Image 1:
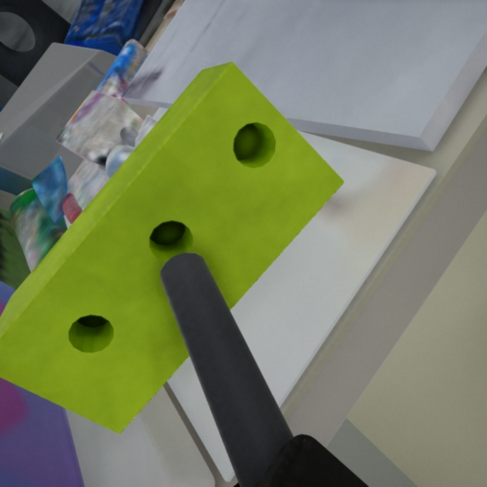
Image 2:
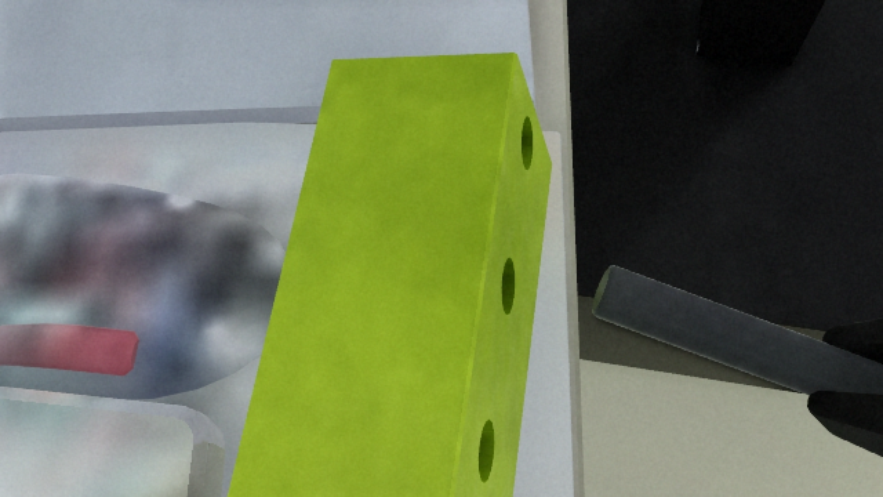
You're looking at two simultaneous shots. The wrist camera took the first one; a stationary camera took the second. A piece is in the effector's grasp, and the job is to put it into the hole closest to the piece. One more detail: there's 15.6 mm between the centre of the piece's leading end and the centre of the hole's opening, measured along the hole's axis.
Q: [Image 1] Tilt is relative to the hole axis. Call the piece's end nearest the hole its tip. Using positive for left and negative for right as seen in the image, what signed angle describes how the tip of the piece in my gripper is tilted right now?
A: 3°

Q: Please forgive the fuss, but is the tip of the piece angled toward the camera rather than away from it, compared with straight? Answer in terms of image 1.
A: Yes

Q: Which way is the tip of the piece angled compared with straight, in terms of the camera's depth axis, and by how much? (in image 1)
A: Toward the camera, 25°

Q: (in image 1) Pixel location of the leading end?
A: (182, 268)

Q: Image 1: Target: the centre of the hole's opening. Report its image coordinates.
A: (171, 241)

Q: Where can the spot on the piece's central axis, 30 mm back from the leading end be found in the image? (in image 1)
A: (245, 410)

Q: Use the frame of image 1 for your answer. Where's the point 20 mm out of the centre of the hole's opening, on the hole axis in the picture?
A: (184, 277)

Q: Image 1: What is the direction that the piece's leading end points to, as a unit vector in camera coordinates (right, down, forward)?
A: [-0.40, -0.65, 0.65]

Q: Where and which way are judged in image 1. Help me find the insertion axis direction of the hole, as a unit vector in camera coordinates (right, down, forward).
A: [-0.27, -0.32, 0.91]

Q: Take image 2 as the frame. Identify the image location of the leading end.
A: (600, 289)

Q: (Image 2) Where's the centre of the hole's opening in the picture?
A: (508, 286)

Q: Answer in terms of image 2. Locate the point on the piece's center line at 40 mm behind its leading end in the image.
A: (829, 373)

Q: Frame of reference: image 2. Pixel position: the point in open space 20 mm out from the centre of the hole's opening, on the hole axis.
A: (627, 290)

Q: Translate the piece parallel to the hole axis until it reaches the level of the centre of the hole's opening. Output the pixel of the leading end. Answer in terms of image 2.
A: (508, 285)

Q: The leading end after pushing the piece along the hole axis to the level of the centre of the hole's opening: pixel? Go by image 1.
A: (172, 241)

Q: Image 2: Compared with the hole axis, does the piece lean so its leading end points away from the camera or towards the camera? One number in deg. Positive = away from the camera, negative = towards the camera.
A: -18

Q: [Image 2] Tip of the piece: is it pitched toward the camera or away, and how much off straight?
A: Toward, 18°
